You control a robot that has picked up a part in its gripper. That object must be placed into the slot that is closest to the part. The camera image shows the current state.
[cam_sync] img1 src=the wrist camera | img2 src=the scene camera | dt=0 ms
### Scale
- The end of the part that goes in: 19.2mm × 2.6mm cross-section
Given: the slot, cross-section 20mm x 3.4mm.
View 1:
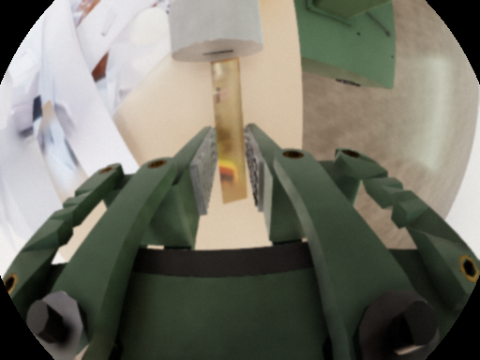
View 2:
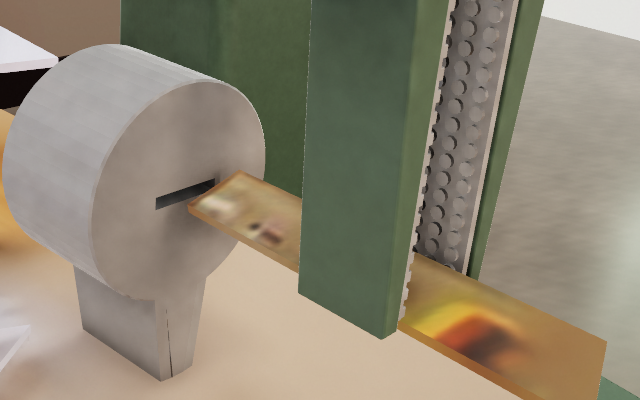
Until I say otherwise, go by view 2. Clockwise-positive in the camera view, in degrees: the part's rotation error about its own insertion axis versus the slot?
-14°

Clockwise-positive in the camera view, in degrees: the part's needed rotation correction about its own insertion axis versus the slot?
14°

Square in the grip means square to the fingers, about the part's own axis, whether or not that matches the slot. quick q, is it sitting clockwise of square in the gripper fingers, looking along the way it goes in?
no

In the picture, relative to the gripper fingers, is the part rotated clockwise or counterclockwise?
It's rotated counterclockwise.

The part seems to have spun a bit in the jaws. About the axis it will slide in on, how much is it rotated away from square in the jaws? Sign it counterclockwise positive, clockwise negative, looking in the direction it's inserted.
13°

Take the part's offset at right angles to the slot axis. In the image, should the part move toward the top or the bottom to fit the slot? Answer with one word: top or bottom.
bottom

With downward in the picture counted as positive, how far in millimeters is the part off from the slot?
-3.9 mm

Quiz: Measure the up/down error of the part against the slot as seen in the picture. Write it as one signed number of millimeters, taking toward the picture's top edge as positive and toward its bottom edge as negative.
+3.9 mm

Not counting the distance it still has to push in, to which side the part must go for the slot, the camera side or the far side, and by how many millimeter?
To the camera side, 2.6 mm.

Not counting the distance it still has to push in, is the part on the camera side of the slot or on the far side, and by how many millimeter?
On the far side, 2.6 mm.
